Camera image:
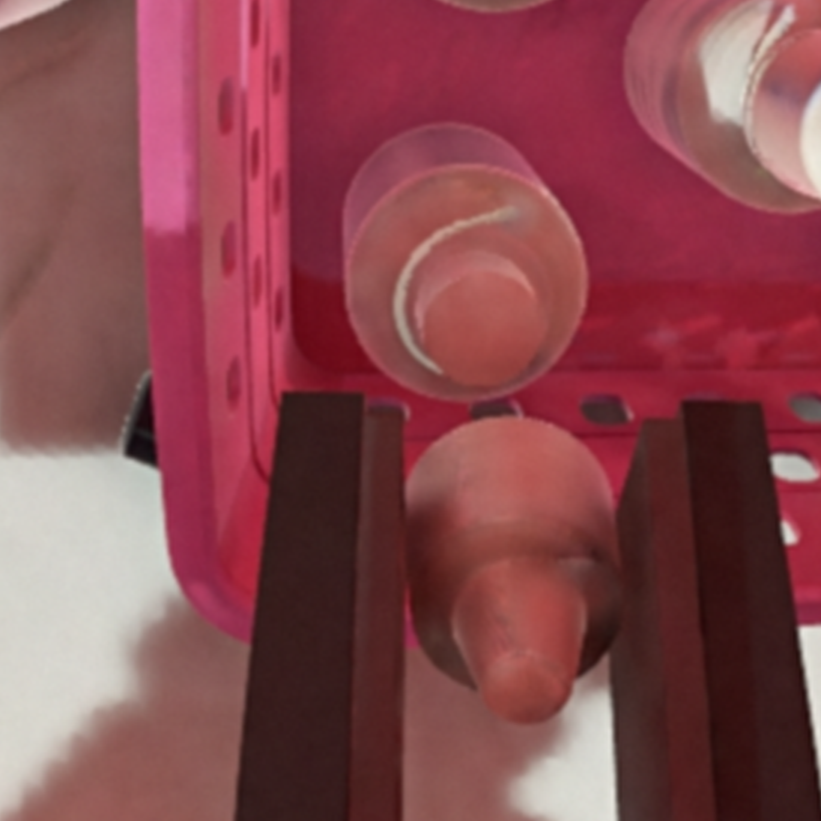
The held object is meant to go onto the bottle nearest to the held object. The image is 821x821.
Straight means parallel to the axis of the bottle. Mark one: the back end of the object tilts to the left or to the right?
left
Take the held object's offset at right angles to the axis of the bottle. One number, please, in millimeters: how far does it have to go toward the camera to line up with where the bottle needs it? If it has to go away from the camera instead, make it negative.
+7.7 mm
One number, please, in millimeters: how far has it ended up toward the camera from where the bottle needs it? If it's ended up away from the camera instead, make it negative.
-7.7 mm
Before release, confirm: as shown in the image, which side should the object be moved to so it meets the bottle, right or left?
Right
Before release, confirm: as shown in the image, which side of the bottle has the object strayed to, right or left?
Left
